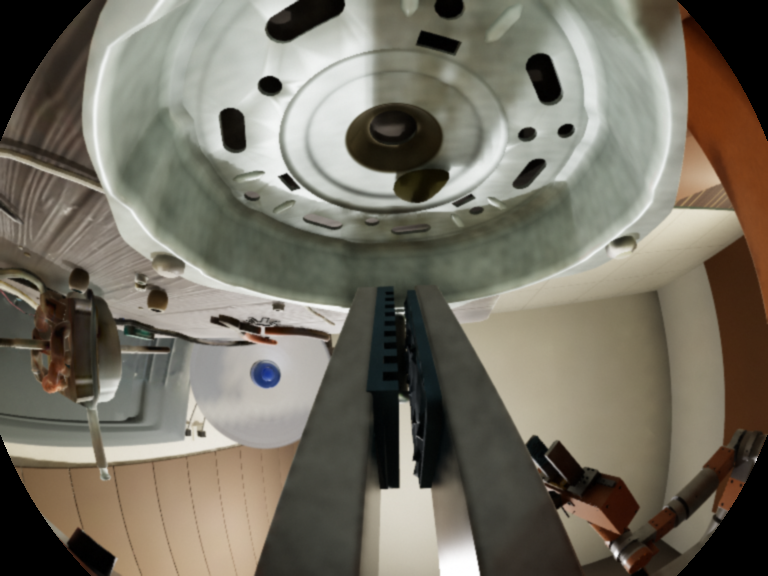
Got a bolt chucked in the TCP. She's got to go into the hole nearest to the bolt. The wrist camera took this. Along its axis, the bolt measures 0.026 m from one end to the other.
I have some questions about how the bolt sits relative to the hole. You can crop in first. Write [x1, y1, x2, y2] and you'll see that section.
[320, 260, 490, 430]
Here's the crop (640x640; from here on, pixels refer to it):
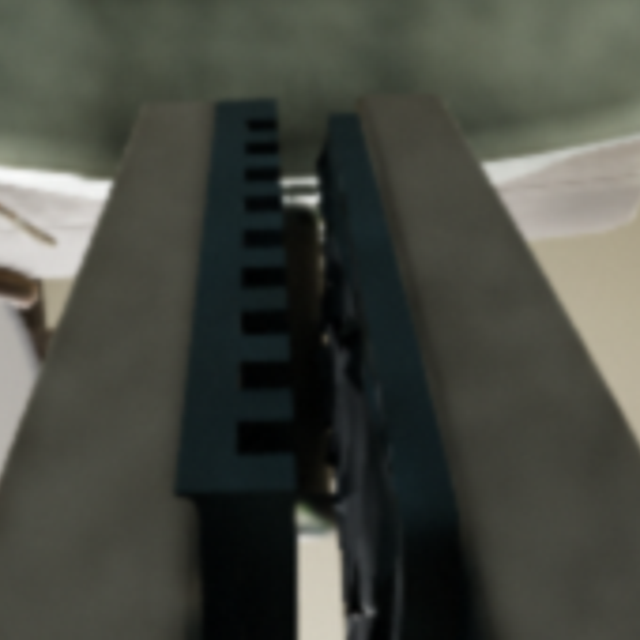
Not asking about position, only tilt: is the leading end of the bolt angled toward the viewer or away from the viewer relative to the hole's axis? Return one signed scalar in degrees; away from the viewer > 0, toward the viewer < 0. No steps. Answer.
12
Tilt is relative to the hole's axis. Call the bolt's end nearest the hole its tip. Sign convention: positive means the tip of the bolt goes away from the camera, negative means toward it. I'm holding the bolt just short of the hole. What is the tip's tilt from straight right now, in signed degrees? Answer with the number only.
12
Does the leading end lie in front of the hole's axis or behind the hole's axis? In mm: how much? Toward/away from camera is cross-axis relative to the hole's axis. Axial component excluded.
3.5 mm in front
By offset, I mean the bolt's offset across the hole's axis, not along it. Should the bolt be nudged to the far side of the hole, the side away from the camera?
Yes
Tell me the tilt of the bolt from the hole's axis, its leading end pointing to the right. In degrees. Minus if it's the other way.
0
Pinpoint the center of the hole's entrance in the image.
[297, 190]
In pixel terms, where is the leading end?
[292, 206]
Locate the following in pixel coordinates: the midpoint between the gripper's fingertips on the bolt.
[296, 258]
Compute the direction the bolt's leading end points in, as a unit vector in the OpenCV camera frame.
[-0.02, -0.86, 0.50]
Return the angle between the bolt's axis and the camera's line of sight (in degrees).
65
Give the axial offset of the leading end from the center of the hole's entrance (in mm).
2.1
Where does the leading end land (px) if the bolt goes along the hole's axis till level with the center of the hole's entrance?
[291, 181]
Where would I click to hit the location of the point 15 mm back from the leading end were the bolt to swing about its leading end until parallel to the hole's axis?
[301, 396]
